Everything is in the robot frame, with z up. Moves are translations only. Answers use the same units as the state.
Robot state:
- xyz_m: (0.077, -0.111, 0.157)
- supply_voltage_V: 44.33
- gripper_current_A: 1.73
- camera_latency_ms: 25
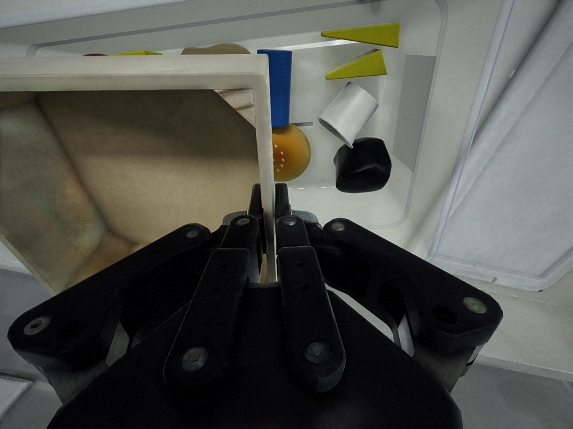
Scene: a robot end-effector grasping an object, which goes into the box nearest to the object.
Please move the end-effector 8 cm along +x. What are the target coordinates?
(0.157, -0.111, 0.157)
